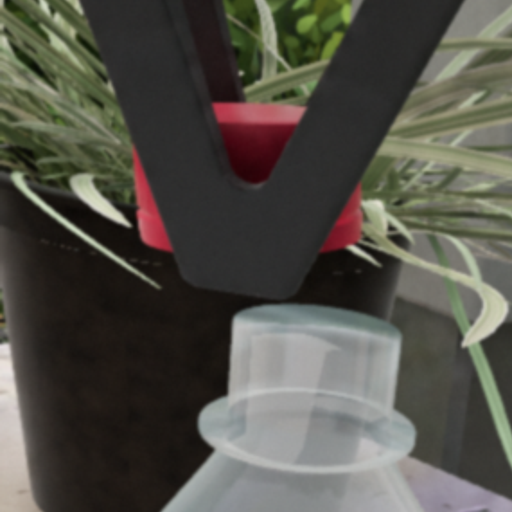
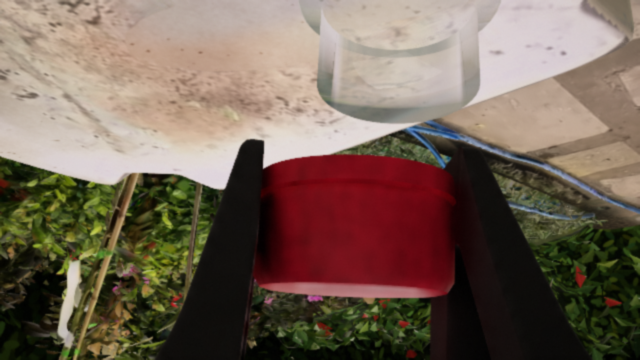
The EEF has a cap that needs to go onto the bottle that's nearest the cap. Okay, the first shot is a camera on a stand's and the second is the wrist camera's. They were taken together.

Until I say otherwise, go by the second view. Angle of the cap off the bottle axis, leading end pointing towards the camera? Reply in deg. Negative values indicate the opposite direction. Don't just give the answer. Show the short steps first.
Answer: Leading end at (355, 181)
10 mm back along its center line: (353, 241)
If it were straight, that would be at (353, 240)
The difference has a component of 1.9 px farther from the camera
At about 1.64 px/mm, that's 1.9 / 1.64 = 1.2 mm
Its back end leans asin(1.2 / 10) = 7° that way, so its leading end points closer to the camera
Answer: 7

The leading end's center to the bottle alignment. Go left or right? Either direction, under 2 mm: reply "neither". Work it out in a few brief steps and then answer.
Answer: Leading end at (355, 181), bottle at (397, 88)
Gap along the axis ≈ 11.8 mm
Pushed straight on, it lands at (357, 116)
Its miss has a component of 38.8 px left
Scale that way ≈ 6.15 px/mm
Offset = 38.8 / 6.15 = 6.3 mm
Answer: Right

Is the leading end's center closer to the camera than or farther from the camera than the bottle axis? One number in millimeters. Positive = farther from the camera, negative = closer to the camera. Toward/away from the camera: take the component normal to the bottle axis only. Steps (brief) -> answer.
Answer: The second view: leading end at (355, 181), bottle at (397, 88)
The first view: leading end at (254, 234), bottle at (319, 326)
Let g be the gap along the axis, d the offset away from the second view's camera, and s the offset to the right in the second view
s ≈ -6.3 mm
In the second view it looks 15.1 mm out along the axis: 0.87 g + 0.49 d + 0.02 s = 15.1
In the first view it looks -10.7 mm across the axis (right is positive): -0.99 d + 0.11 s = -10.7
Solving: g = 11.8 mm, d = 10.1 mm
Answer: 10.1
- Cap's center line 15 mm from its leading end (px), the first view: (248, 132)
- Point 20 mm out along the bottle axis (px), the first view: (331, 195)
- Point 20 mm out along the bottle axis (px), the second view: (396, 211)
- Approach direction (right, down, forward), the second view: [0.05, -0.93, 0.35]
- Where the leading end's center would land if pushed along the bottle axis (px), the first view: (249, 310)
